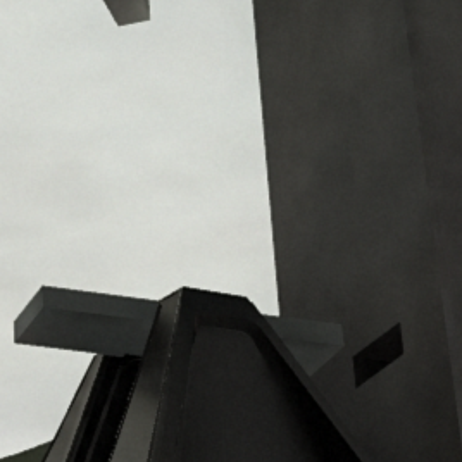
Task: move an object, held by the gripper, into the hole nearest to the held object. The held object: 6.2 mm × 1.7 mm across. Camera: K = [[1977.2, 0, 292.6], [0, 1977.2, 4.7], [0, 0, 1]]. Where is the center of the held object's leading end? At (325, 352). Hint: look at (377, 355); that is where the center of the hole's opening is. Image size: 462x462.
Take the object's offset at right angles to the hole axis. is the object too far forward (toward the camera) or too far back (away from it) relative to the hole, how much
too far forward, 2.3 mm
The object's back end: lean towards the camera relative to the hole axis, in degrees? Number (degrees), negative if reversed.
1
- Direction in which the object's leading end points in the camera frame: [0.87, 0.18, 0.46]
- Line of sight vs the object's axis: 60°
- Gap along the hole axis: 5.7 mm
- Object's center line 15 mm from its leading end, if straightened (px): (137, 327)
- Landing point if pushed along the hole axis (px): (392, 361)
